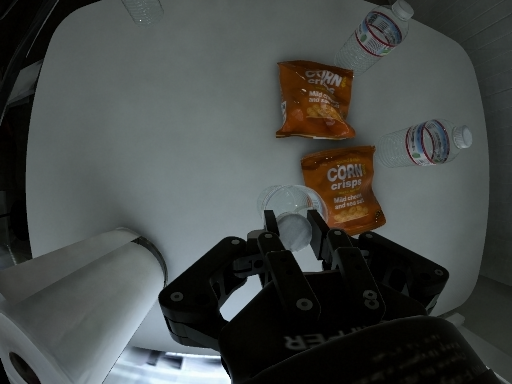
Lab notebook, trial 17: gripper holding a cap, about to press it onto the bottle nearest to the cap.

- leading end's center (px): [289, 230]
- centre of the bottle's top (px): [306, 222]
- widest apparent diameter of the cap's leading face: 38 px
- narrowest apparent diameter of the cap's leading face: 36 px
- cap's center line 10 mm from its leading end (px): [292, 232]
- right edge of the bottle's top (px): [322, 221]
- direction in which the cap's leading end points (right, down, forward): [-0.03, -0.02, 1.00]
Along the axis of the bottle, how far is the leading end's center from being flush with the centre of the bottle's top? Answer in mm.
Can't tell exactly from this far: probably 15 to 36 mm. A closer look would help.
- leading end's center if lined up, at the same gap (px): [315, 227]
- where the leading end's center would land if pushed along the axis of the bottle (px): [283, 224]
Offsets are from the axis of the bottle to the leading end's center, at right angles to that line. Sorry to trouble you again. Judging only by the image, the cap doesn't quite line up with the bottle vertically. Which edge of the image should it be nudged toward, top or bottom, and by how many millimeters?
Top, 1.5 mm
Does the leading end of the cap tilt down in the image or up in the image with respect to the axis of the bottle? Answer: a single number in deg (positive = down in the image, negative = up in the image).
1
